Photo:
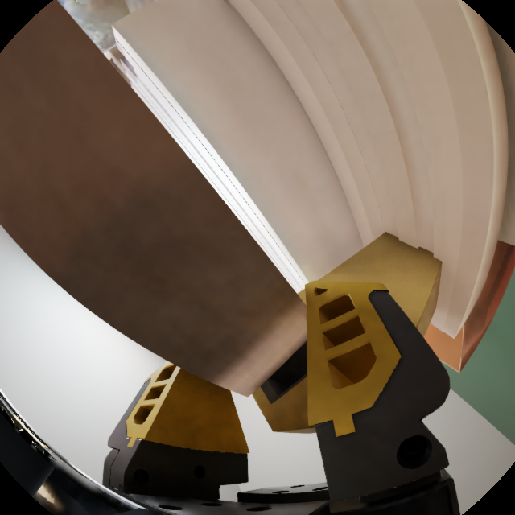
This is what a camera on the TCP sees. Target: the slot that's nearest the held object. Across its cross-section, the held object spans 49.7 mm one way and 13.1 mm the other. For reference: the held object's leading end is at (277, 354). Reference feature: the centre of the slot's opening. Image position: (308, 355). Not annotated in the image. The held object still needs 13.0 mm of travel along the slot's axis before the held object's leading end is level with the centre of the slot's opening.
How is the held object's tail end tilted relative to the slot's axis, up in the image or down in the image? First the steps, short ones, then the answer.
Leading end at (277, 354)
50 mm back along its center line: (207, 300)
If it were straight, that would be at (208, 302)
The difference has a component of 3.1 px up in the image
At about 2.37 px/mm, that's 3.1 / 2.37 = 1.3 mm
Its tail end leans asin(1.3 / 50) = 1° that way, so its leading end points down in the image
Answer: Up
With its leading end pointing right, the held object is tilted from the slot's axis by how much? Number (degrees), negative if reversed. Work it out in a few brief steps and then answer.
Leading end at (277, 354)
50 mm back along its center line: (207, 300)
If it were straight, that would be at (208, 302)
The difference has a component of 1.7 px left
At about 2.35 px/mm, that's 1.7 / 2.35 = 0.7 mm
Its tail end leans asin(0.7 / 50) = 1° that way, so its leading end points right
Answer: 1
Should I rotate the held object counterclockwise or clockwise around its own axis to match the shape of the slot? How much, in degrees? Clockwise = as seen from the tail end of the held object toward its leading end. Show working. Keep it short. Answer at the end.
Across its leading end, its midline runs from (242, 388) to (312, 317)
Matched to the slot, that would run from (239, 384) to (315, 320)
So it's rolled about 6° counterclockwise
Answer: Clockwise, 6°
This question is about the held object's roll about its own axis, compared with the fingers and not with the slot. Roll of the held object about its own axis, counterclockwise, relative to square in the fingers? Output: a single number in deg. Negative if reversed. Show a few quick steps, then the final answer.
Across its leading end, its midline runs from (242, 388) to (312, 317)
Square in the fingers, that would run from (236, 368) to (325, 336)
So it's rolled about 30° counterclockwise
Answer: 30
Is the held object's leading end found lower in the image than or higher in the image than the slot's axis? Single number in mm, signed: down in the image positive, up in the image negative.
1.1
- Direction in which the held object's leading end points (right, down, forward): [0.54, 0.65, 0.54]
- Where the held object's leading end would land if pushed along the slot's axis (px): (288, 362)
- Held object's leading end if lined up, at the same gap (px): (298, 347)
